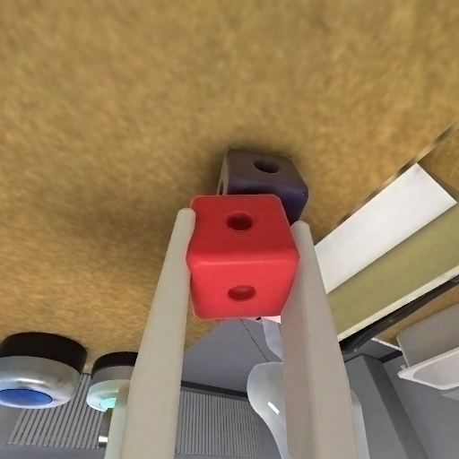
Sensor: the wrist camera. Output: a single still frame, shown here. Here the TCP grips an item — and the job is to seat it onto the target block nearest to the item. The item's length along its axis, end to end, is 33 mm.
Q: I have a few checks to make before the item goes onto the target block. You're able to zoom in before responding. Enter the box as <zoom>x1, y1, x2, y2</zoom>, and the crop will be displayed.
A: <zoom>120, 100, 350, 330</zoom>
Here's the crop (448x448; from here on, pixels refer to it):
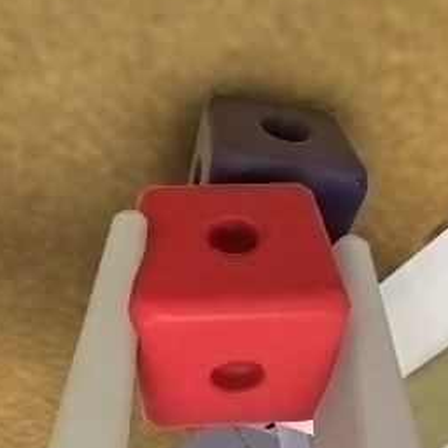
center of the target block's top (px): (276, 234)
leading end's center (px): (223, 244)
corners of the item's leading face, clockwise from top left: (139, 181), (309, 178), (290, 295), (151, 299)
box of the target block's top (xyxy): [189, 159, 375, 294]
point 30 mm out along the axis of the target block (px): (303, 342)
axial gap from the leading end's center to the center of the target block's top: 4 mm
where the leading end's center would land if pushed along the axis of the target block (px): (221, 234)
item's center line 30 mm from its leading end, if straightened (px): (236, 359)
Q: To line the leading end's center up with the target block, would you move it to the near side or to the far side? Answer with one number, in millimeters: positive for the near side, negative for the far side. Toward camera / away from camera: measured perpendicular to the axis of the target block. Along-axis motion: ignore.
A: -3
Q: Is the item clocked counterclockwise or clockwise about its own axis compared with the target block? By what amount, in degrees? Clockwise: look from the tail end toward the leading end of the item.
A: counterclockwise, 11°
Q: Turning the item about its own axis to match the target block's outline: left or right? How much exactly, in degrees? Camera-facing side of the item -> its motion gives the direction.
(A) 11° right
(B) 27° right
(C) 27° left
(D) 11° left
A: A
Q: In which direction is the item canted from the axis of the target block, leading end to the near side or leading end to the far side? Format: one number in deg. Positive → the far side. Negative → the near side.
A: -1
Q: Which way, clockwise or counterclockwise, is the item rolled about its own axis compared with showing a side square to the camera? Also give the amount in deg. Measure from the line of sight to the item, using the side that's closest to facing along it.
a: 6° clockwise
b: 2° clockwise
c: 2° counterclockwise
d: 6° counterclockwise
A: a
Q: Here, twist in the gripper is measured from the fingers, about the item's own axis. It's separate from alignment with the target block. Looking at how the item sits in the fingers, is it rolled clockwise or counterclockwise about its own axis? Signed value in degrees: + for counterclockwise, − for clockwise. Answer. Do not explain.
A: 9
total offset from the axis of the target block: 12 mm
